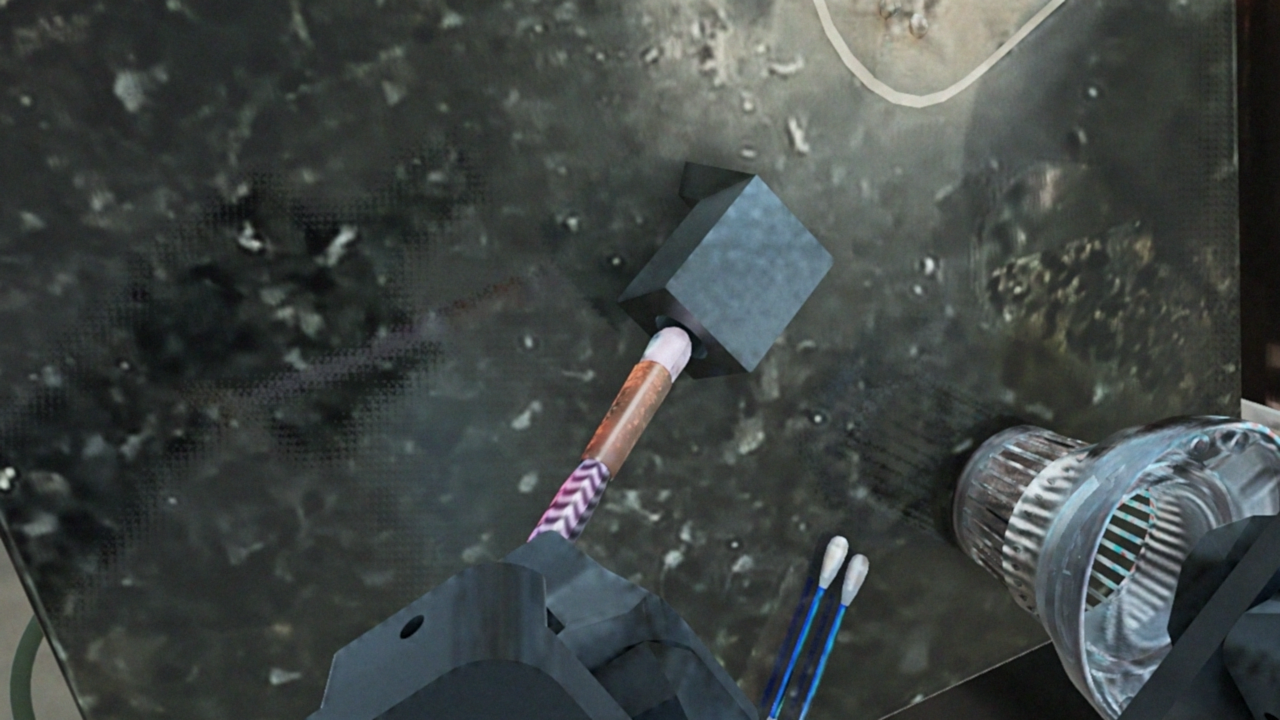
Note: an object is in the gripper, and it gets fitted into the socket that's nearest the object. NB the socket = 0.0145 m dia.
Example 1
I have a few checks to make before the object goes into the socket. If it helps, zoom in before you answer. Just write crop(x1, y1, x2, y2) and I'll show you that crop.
crop(590, 250, 770, 430)
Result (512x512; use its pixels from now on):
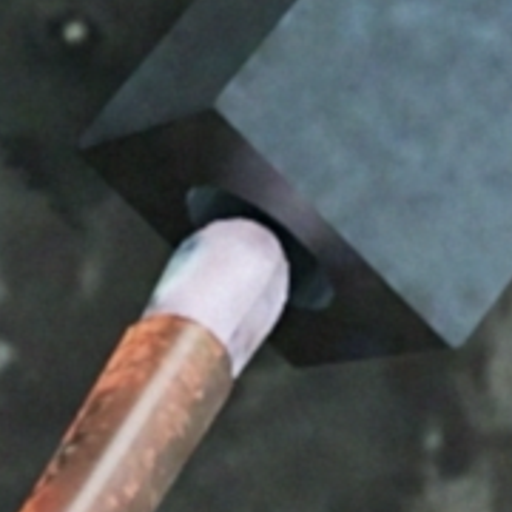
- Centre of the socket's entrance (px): (259, 248)
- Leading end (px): (254, 239)
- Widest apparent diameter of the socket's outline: 180 px
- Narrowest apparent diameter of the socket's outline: 66 px
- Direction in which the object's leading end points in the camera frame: [0.39, -0.60, 0.70]
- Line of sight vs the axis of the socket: 68°
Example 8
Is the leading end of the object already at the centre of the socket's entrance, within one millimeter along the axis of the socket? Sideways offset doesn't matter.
Yes
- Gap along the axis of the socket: 1 mm
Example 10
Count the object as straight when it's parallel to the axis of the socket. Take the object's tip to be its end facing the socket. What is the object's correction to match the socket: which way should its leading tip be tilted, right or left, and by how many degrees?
Right, 5 degrees
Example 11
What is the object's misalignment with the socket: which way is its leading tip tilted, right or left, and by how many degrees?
Left, 5 degrees
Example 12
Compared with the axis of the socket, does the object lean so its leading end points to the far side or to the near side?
Far side
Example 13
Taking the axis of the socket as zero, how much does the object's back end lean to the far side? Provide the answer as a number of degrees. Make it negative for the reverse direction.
-25
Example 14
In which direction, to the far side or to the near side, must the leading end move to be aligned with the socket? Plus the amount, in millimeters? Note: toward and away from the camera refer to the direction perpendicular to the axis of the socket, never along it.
Far side, 3 mm
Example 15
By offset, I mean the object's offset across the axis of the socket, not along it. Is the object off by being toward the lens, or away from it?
Toward the lens, 3 mm.
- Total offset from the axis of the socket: 3 mm
